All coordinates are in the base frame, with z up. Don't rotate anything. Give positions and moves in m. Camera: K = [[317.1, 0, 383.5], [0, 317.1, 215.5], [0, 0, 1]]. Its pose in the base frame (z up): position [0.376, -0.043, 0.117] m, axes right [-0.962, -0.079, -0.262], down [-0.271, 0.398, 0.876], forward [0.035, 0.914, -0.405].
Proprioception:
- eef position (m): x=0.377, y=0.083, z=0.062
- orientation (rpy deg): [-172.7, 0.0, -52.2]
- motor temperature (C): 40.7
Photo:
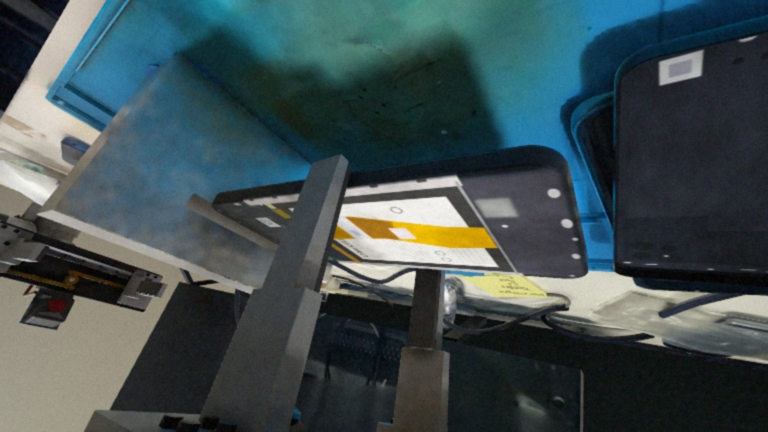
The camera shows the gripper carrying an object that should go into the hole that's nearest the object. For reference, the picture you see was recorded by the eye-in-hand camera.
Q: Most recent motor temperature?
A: 40.7 C

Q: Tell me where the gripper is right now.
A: x=0.377, y=0.083, z=0.062
